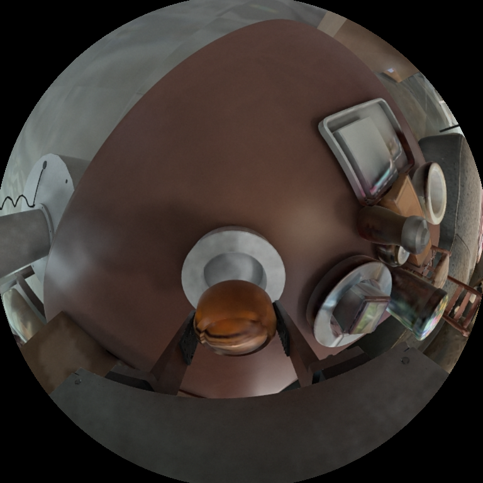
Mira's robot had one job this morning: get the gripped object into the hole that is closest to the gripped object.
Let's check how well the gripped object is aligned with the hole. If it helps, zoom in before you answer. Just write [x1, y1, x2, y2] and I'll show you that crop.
[140, 200, 320, 380]
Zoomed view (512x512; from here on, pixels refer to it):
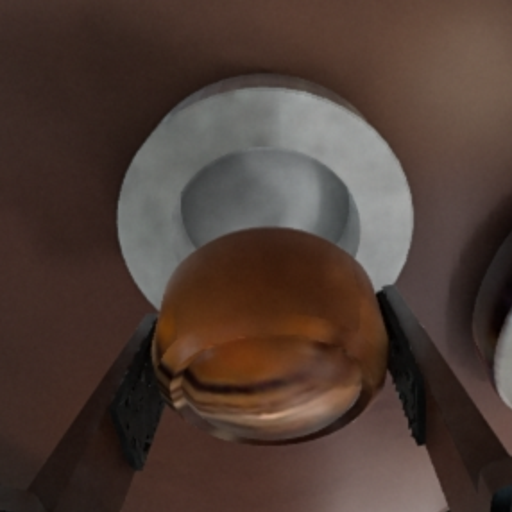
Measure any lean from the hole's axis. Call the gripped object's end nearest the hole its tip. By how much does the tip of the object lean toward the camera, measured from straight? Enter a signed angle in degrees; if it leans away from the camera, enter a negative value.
9°
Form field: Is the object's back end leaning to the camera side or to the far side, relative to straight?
The back end leans 9° to the far side.
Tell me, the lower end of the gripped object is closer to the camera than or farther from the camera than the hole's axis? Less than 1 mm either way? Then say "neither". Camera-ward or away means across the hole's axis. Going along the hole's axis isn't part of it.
farther
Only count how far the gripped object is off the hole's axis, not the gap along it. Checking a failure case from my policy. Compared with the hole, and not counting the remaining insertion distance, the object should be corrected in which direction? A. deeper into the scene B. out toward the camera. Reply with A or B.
B
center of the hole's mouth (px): (265, 238)
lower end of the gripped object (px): (269, 303)
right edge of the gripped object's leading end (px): (366, 298)
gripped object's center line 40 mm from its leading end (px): (272, 402)
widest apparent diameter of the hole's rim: 190 px
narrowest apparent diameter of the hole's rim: 166 px
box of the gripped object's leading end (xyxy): [172, 224, 366, 363]
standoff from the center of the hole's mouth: 32 mm
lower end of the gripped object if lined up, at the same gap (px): (266, 283)
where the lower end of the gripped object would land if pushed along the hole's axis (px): (267, 255)
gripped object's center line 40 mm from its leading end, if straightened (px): (272, 389)
